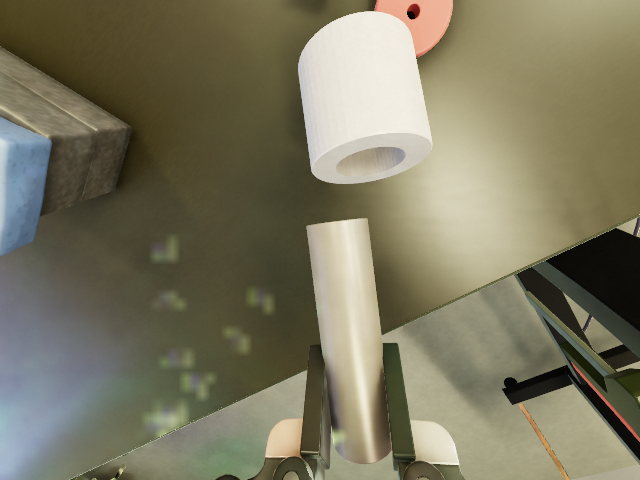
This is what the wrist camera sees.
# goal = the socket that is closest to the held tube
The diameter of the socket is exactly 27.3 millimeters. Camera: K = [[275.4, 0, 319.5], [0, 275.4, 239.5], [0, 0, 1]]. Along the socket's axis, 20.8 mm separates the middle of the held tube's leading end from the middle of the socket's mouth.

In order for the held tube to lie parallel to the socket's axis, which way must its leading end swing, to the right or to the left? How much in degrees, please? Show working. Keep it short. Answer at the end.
Leading end at [336, 222]
50 mm back along its center line: [351, 345]
If it were straight, that would be at [355, 351]
The difference has a component of 3.9 px to the left
At about 2.56 px/mm, that's 3.9 / 2.56 = 1.5 mm
Its tail end leans asin(1.5 / 50) = 2° that way, so its leading end points to the right
Answer: left, 2 deg
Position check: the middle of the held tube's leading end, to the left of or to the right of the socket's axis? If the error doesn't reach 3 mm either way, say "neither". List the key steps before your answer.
Leading end at [336, 222], socket at [369, 163]
Gap along the axis ≈ 20.8 mm
Pushed straight in, it lands at [329, 172]
Its miss has a component of 41.3 px to the left
Scale that way ≈ 2.52 px/mm
Offset = 41.3 / 2.52 = 16.4 mm
Answer: left
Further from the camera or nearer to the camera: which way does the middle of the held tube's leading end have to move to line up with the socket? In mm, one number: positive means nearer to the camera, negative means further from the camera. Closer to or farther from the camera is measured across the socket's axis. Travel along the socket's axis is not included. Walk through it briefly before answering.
Leading end at [336, 222], socket at [369, 163]
Gap along the axis ≈ 20.8 mm
Pushed straight in, it lands at [329, 172]
Its miss has a component of 1.7 px further from the camera
Scale that way ≈ 0.92 px/mm
Offset = 1.7 / 0.92 = 1.8 mm
Answer: 1.8
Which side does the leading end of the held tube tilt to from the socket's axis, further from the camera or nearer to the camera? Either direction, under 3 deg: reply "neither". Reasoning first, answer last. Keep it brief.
If it were straight, the held tube would be seen about 79° from end-on
It's seen about 88° from end-on
Its tail end leans 88 - 79 = 9° further from the camera, so its leading end points nearer to the camera
Answer: nearer
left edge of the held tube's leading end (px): [306, 226]
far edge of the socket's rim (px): [369, 175]
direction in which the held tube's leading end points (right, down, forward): [-0.12, -0.99, -0.02]
